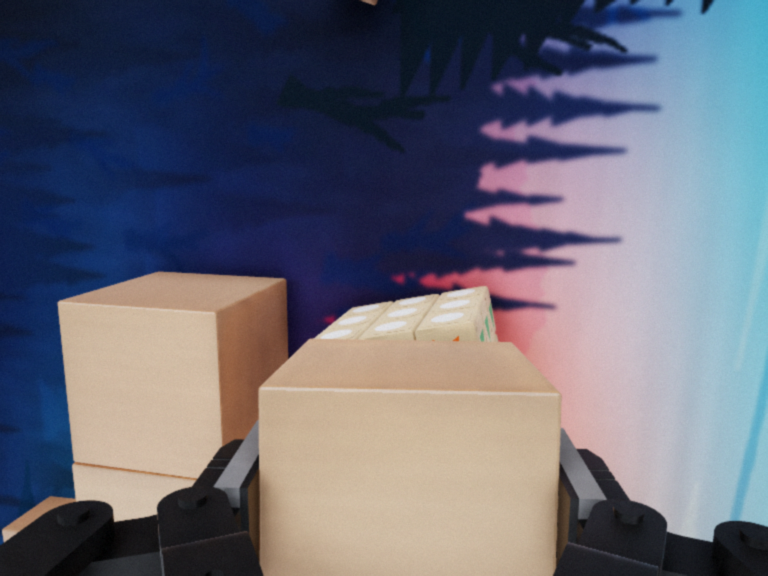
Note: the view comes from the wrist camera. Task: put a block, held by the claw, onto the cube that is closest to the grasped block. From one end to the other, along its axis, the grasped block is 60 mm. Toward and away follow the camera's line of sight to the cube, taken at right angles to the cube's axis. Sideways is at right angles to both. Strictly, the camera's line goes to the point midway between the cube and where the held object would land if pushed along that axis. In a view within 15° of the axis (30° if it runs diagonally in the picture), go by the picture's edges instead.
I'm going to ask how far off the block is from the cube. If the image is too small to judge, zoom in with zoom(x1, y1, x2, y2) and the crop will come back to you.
zoom(230, 166, 640, 576)
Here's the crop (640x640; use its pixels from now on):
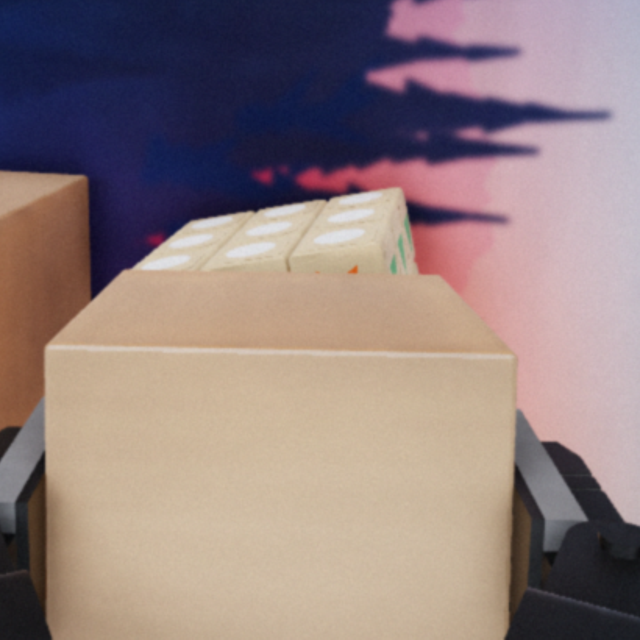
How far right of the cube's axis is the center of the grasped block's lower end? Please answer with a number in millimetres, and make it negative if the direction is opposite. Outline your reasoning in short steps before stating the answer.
Leading end at [278, 427], cube at [268, 397]
Gap along the axis ≈ 10.8 mm
Pushed straight on, it lands at [289, 404]
Its miss has a component of 21.6 px right
Scale that way ≈ 5.04 px/mm
Offset = 21.6 / 5.04 = 4.3 mm
Answer: 4.3
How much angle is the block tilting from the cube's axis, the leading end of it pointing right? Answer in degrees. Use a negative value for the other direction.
-7
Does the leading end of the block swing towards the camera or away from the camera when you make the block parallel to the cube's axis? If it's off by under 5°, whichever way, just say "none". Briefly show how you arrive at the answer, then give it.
Leading end at [278, 427]
50 mm back along its center line: [276, 544]
If it were straight, that would be at [209, 581]
The difference has a component of 58.4 px towards the camera
At about 6.24 px/mm, that's 58.4 / 6.24 = 9.4 mm
Its back end leans asin(9.4 / 50) = 11° that way, so its leading end points away from the camera
Answer: towards
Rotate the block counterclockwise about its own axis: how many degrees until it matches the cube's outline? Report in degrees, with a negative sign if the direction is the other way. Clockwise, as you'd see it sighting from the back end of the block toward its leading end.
12
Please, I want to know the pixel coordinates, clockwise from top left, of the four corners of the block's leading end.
[121, 268], [441, 274], [433, 585], [121, 575]
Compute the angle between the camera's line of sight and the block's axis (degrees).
18
